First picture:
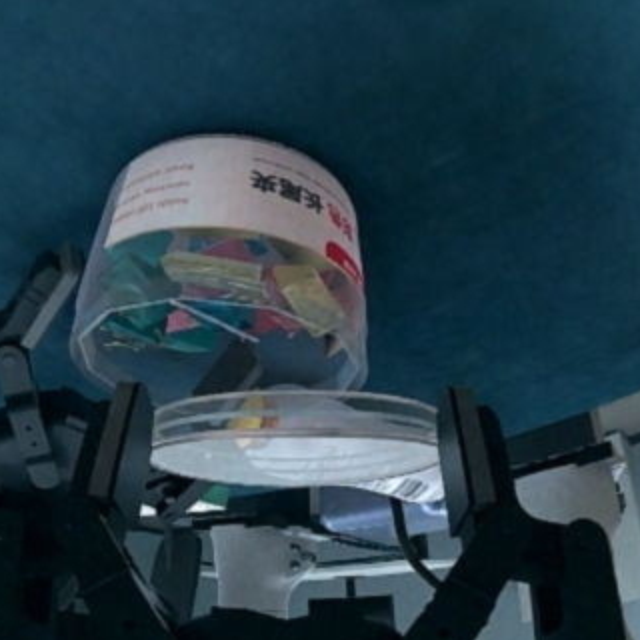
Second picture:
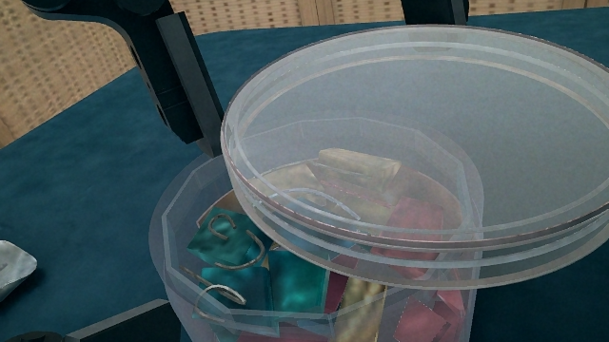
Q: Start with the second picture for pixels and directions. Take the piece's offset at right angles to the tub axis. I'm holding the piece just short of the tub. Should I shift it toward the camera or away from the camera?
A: I should shift it away from the camera.
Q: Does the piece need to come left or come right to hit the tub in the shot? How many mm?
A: Left, 30.3 mm
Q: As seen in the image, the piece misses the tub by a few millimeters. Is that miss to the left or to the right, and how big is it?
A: To the right, 30.3 mm
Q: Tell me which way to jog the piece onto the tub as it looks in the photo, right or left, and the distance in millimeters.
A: Left, 30.3 millimeters
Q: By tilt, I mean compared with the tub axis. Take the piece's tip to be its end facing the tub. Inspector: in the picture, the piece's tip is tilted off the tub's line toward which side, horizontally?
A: Left
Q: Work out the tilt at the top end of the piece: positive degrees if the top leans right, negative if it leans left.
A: +3°
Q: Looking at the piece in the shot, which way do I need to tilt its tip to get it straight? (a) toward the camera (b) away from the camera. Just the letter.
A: a
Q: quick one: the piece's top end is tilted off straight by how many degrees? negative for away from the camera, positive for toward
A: +4°
